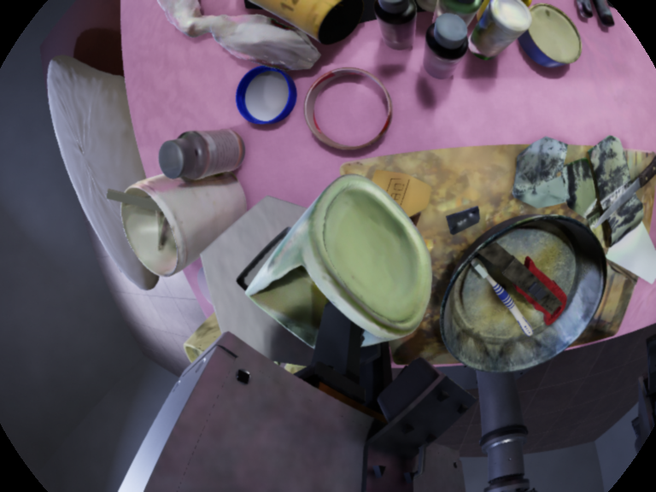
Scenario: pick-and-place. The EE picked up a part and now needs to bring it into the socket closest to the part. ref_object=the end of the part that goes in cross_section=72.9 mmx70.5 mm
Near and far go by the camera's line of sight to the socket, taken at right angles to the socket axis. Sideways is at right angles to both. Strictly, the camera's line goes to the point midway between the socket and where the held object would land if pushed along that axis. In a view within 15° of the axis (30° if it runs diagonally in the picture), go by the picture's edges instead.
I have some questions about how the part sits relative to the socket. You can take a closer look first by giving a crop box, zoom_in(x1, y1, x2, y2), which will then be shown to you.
zoom_in(210, 150, 470, 410)
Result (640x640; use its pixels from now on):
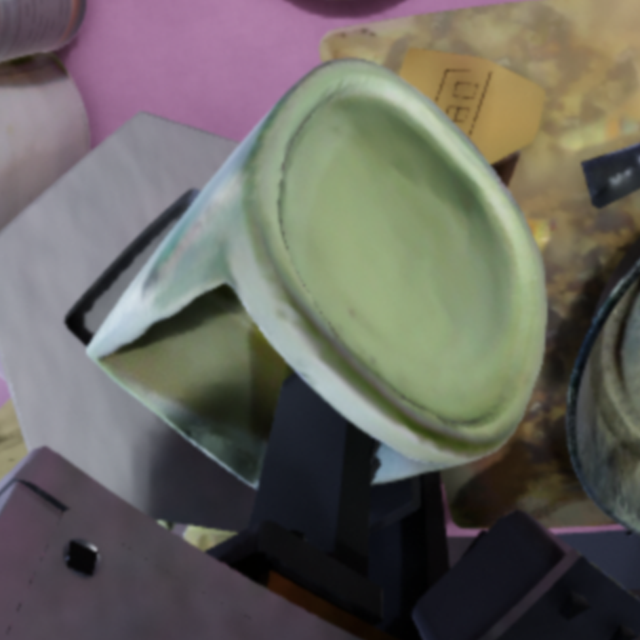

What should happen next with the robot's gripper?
Tilt the part's tail end 16 deg closer to the camera, pivoting on its leading end. Roll it 5 deg clockwise, as seen from its tail end. Shift the part 10.5 mm up in the image and 8.1 mm farther from the camera. Then push it straight in.

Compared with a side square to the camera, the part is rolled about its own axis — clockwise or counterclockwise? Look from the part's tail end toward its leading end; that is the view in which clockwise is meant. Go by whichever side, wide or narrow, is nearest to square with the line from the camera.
counterclockwise
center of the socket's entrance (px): (204,318)
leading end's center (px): (224,343)
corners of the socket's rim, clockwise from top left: (56,316), (195,181), (336,318), (217,466)
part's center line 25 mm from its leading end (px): (268,321)
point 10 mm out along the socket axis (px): (211,313)
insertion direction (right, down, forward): [-0.37, 0.29, 0.88]
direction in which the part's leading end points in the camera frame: [-0.58, 0.37, 0.72]

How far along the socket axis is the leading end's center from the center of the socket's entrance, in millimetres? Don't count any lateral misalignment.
Hard to tell from this far: about 24 to 48 mm. A closer look would settle it.
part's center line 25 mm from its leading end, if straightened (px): (249,331)
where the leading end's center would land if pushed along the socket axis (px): (200,354)
